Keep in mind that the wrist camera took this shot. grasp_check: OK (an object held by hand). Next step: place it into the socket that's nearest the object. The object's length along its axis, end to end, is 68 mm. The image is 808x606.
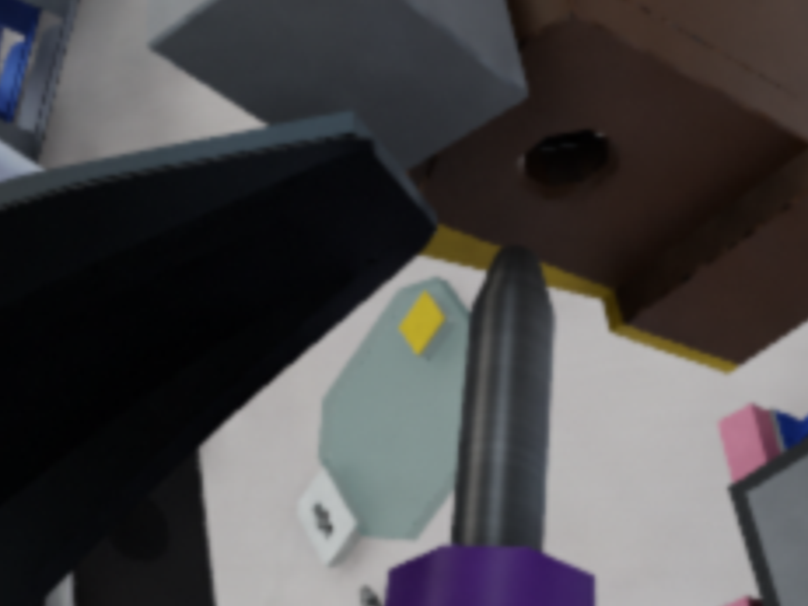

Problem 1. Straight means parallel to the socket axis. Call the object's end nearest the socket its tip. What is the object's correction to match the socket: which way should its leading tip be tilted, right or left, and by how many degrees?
Left, 14 degrees
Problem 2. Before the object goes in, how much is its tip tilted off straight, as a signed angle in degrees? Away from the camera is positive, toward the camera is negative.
+3°
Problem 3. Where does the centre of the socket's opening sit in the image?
(568, 164)
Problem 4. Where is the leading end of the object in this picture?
(517, 256)
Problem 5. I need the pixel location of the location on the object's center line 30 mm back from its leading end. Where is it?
(494, 587)
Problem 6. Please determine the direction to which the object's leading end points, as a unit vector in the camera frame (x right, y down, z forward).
[0.01, -0.82, 0.57]
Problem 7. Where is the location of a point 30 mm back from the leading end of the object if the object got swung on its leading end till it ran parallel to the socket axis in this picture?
(595, 583)
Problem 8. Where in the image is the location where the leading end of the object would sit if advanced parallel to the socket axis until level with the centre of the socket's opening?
(500, 185)
